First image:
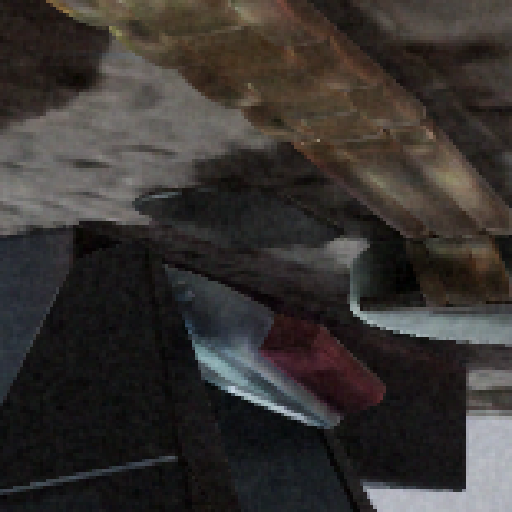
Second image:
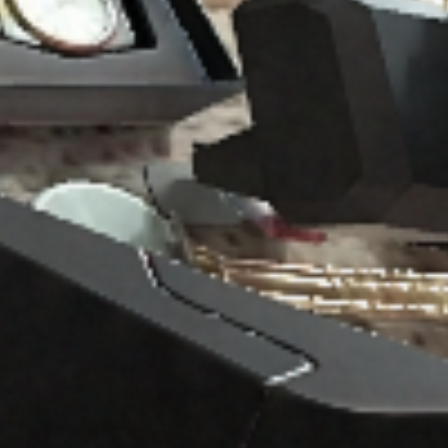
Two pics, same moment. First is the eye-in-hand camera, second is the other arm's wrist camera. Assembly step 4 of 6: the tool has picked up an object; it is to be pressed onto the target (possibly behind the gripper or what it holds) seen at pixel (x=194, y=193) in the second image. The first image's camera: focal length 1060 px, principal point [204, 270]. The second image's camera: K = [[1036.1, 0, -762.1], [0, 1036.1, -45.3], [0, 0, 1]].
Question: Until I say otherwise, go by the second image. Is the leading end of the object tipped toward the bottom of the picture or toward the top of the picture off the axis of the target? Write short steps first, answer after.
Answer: Leading end at [252, 193]
10 mm back along its center line: [277, 176]
If it were straight, that would be at [276, 184]
The difference has a component of 7.8 px toward the top of the picture
At about 3.64 px/mm, that's 7.8 / 3.64 = 2.1 mm
Its back end leans asin(2.1 / 10) = 12° that way, so its leading end points toward the bottom of the picture
Answer: down
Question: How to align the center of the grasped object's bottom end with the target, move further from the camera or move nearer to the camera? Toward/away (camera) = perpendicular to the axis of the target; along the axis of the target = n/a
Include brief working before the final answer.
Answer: The second image: leading end at [252, 193], target at [194, 193]
The first image: leading end at [238, 316], target at [240, 223]
Let g be the gap along the axis, d the offset away from the second image's camera, and s the offset downward in the second image
s ≈ 6.4 mm
In the second image it looks 13.2 mm out along the axis: 0.69 g + 0.72 d - 0.01 s = 13.2
In the first image it looks 12.3 mm out along the axis: 0.97 g - 0.15 d - 0.2 s = 12.3
Solving: g = 14.7 mm, d = 4.4 mm
Answer: nearer
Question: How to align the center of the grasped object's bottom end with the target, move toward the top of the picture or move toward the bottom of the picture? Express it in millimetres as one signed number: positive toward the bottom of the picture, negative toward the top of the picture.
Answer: -6.4
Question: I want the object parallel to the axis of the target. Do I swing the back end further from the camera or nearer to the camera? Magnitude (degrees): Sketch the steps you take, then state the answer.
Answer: If it were straight, the object would be seen about 45° from end-on
It's seen about 65° from end-on
Its back end leans 65 - 45 = 20° further from the camera, so its leading end points nearer to the camera
Answer: nearer, 20°
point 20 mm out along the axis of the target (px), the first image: [232, 362]
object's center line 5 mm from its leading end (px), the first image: [222, 350]
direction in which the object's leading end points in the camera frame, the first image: [0.45, -0.87, 0.20]
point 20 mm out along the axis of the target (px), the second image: [240, 175]
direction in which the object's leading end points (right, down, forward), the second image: [-0.22, 0.73, 0.65]
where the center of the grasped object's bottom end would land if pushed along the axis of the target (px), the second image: [217, 206]
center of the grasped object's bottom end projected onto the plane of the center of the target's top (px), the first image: [245, 209]
